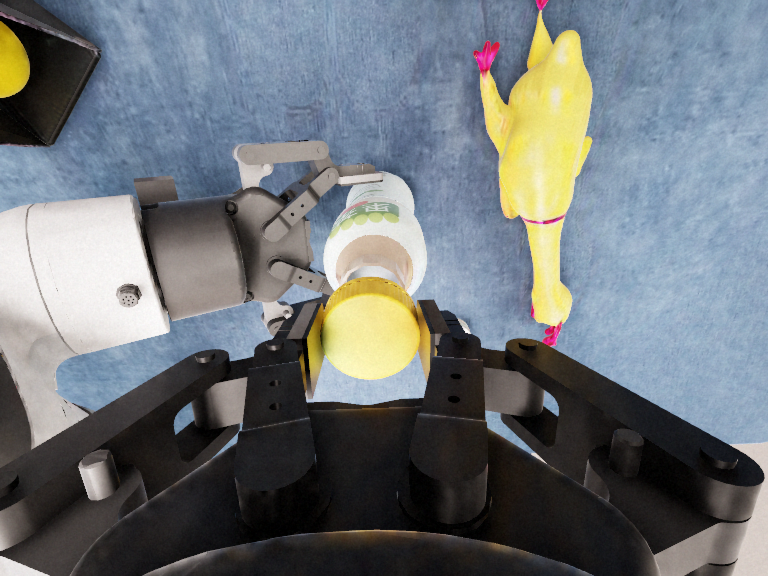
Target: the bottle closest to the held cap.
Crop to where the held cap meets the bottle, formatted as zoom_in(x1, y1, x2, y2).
zoom_in(240, 200, 440, 400)
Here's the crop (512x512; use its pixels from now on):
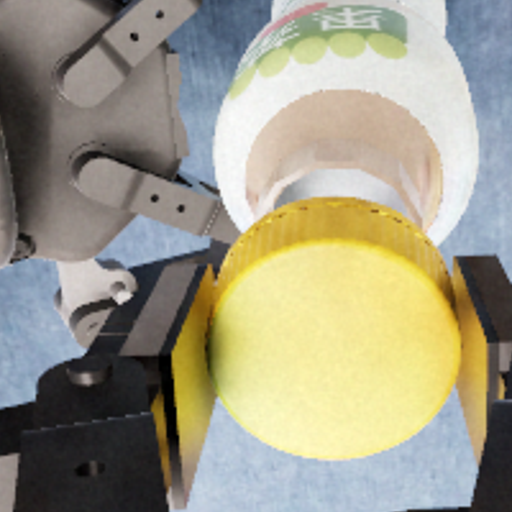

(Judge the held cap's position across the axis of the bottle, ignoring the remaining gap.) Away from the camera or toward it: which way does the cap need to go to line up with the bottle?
away

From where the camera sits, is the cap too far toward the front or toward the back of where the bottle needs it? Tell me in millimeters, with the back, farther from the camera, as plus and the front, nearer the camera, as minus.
-3.1 mm

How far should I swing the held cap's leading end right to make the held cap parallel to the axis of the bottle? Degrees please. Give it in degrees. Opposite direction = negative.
1
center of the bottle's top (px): [338, 240]
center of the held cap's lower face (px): [334, 304]
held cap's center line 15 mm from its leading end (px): [333, 351]
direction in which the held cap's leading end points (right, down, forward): [-0.02, -0.40, 0.91]
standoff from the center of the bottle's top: 31.7 mm
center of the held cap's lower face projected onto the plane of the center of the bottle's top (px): [338, 226]
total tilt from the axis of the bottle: 1 deg
